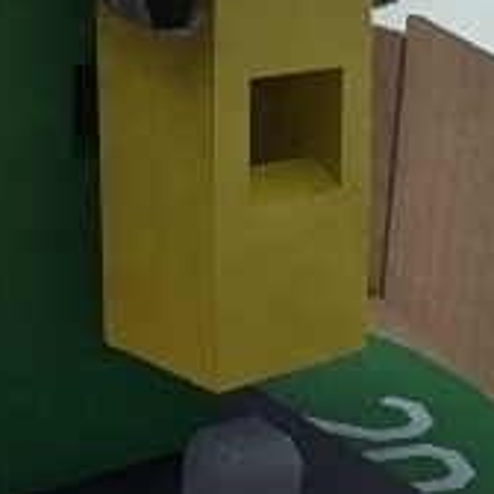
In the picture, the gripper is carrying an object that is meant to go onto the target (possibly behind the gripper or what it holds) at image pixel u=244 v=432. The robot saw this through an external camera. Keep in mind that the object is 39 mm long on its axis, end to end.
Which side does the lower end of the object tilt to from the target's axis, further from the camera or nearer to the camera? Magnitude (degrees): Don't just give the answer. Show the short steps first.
Lower end at (237, 347)
20 mm back along its center line: (236, 94)
If it were straight, that would be at (248, 99)
The difference has a component of 4.9 px further from the camera
At about 3.84 px/mm, that's 4.9 / 3.84 = 1.3 mm
Its back end leans asin(1.3 / 20) = 4° that way, so its lower end points nearer to the camera
So: nearer, 4 degrees
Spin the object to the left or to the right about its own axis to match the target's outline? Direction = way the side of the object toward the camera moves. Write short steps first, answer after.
Across its lower end, its midline runs from (157, 369) to (310, 327)
Matched to the target, that would run from (154, 367) to (313, 328)
So it's rolled about 3° to the right
So: left
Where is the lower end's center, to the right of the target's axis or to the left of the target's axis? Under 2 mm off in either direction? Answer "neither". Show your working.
Lower end at (237, 347), target at (244, 432)
Gap along the axis ≈ 5.7 mm
Pushed straight on, it lands at (234, 413)
Its miss has a component of 11.3 px to the left
Scale that way ≈ 13.5 px/mm
Offset = 11.3 / 13.5 = 0.8 mm
So: neither
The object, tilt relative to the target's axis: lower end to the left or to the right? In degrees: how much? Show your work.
Lower end at (237, 347)
20 mm back along its center line: (236, 94)
If it were straight, that would be at (248, 99)
The difference has a component of 12.7 px to the left
At about 14.21 px/mm, that's 12.7 / 14.21 = 0.9 mm
Its back end leans asin(0.9 / 20) = 3° that way, so its lower end points to the right
So: right, 3 degrees
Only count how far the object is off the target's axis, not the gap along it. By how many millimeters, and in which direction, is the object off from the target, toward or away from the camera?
3.1 mm away from the camera
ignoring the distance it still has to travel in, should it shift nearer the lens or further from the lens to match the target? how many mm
nearer the lens, 3.1 mm
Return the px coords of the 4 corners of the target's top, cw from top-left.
(189, 427), (255, 409), (299, 437), (233, 456)
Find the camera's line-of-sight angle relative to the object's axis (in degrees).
69 degrees
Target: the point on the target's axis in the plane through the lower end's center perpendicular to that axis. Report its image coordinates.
(247, 364)
